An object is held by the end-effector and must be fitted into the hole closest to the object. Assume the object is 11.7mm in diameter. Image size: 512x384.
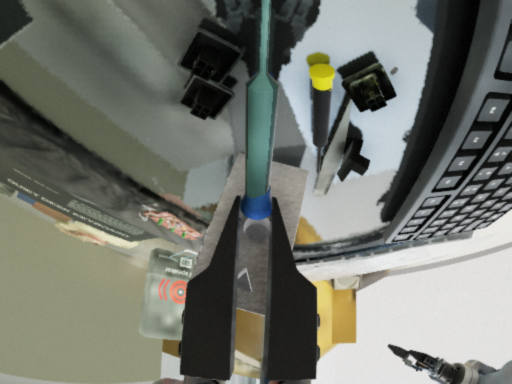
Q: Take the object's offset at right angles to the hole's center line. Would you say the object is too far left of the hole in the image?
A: Yes
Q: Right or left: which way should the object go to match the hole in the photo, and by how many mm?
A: Right, 1.3 mm
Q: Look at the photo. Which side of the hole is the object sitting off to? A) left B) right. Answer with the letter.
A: A
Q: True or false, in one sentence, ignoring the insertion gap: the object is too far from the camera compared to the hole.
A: True, it is too far from the camera.
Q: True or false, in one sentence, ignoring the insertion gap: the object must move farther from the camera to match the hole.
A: False, it must not move farther from the camera.
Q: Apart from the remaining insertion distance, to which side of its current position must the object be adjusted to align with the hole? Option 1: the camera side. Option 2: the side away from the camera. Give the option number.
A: 1
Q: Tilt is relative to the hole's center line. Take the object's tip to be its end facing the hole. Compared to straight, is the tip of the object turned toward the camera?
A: Yes
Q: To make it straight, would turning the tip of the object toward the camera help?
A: No
